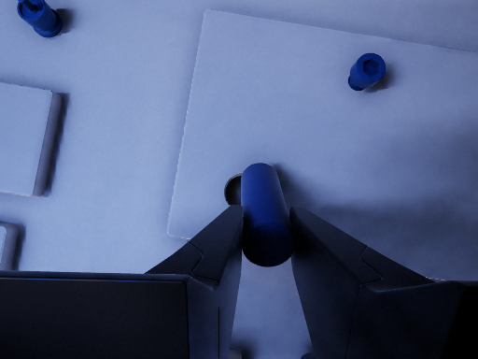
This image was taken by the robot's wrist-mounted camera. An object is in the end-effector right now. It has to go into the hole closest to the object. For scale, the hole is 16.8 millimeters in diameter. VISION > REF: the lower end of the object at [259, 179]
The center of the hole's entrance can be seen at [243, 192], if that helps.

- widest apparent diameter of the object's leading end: 37 px
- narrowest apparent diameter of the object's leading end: 34 px
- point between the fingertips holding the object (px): [261, 221]
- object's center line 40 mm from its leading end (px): [266, 229]
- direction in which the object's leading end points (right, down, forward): [0.00, -0.40, 0.92]
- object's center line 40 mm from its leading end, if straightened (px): [269, 171]
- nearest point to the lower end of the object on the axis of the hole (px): [243, 191]
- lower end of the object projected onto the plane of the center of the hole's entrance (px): [258, 180]

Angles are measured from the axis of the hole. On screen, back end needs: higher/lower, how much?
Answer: Higher, 27°

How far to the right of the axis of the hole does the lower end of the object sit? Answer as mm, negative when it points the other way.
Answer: +6.8

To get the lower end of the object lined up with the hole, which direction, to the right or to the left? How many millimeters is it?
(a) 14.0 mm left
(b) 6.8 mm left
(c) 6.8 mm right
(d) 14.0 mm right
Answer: b

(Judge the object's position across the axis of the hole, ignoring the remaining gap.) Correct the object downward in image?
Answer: Yes

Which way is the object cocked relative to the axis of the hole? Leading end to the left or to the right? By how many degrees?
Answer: right, 1°

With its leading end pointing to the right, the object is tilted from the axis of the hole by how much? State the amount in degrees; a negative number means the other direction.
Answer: +1
